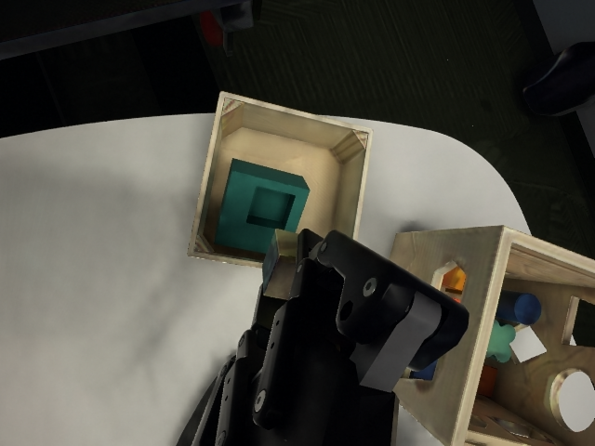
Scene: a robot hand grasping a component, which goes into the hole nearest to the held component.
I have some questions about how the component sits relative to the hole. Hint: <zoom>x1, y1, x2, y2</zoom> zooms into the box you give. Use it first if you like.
<zoom>200, 150, 340, 290</zoom>
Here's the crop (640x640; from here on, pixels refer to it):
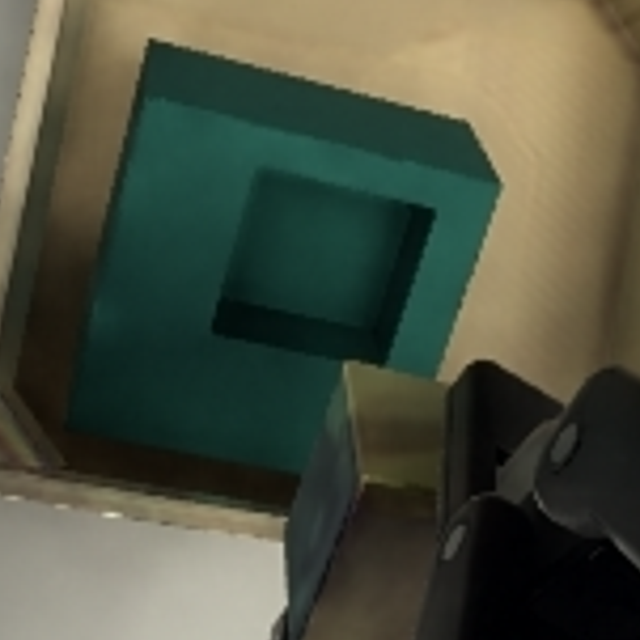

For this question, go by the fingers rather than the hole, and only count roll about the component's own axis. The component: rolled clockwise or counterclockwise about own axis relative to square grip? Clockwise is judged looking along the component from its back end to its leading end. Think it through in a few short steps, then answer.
Across its leading end, its midline runs from (312, 448) to (513, 494)
Square in the fingers, that would run from (322, 428) to (502, 512)
So it's rolled about 13° counterclockwise
=> counterclockwise

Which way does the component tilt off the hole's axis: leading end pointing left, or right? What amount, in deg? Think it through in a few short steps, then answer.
Leading end at (414, 471)
10 mm back along its center line: (423, 514)
If it were straight, that would be at (425, 511)
The difference has a component of 3.0 px left
At about 7.71 px/mm, that's 3.0 / 7.71 = 0.4 mm
Its back end leans asin(0.4 / 10) = 2° that way, so its leading end points right
=> right, 2°

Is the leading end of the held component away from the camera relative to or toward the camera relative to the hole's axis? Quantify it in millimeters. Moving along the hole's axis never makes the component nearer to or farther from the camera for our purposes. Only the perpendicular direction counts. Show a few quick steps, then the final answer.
Leading end at (414, 471), hole at (322, 271)
Gap along the axis ≈ 66.9 mm
Pushed straight in, it lands at (360, 272)
Its miss has a component of 9.7 px away from the camera
Scale that way ≈ 5.24 px/mm
Offset = 9.7 / 5.24 = 1.9 mm
=> away, 1.9 mm

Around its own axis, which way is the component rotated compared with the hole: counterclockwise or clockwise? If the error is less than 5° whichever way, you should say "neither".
neither
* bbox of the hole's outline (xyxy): [209, 165, 437, 370]
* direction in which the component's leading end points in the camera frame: [-0.13, -0.48, 0.87]
